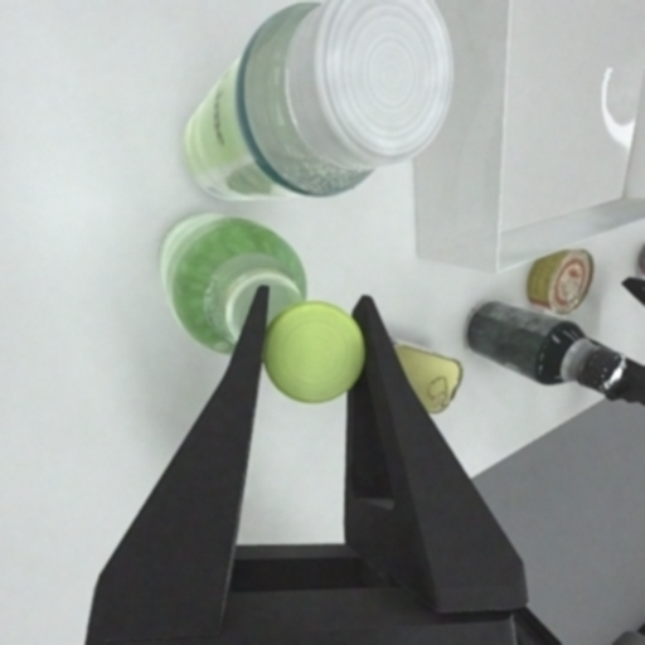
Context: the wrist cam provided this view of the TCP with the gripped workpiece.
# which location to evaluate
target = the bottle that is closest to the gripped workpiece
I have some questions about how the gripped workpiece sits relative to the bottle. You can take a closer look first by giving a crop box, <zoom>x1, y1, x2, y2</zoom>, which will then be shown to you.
<zoom>150, 240, 370, 460</zoom>
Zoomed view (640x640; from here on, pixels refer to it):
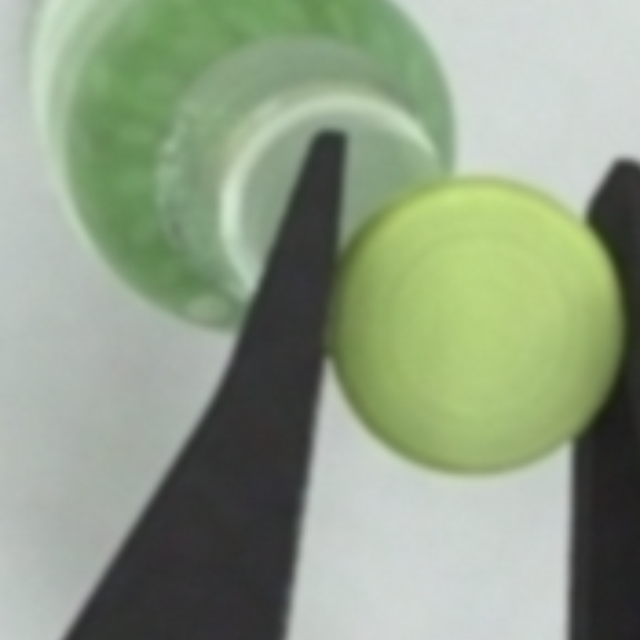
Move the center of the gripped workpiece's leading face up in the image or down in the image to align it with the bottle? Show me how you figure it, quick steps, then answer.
Leading end at (466, 317), bottle at (364, 235)
Gap along the axis ≈ 19.1 mm
Pushed straight on, it lands at (403, 262)
Its miss has a component of 33.2 px down in the image
Scale that way ≈ 7.75 px/mm
Offset = 33.2 / 7.75 = 4.3 mm
=> Up
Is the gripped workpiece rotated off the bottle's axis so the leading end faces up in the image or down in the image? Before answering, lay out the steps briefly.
Leading end at (466, 317)
10 mm back along its center line: (478, 326)
If it were straight, that would be at (508, 353)
The difference has a component of 28.7 px up in the image
At about 9.24 px/mm, that's 28.7 / 9.24 = 3.1 mm
Its tail end leans asin(3.1 / 10) = 18° that way, so its leading end points down in the image
=> Down
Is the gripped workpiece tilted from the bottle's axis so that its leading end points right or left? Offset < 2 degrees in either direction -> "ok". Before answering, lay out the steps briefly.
Leading end at (466, 317)
10 mm back along its center line: (478, 326)
If it were straight, that would be at (508, 353)
The difference has a component of 26.3 px left
At about 9.23 px/mm, that's 26.3 / 9.23 = 2.8 mm
Its tail end leans asin(2.8 / 10) = 16° that way, so its leading end points right
=> Right
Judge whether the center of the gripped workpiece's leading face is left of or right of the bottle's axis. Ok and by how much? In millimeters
Right, 4.8 mm
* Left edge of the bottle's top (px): (257, 251)
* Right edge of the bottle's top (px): (462, 220)
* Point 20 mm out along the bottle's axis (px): (428, 290)
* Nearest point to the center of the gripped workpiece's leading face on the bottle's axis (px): (424, 287)
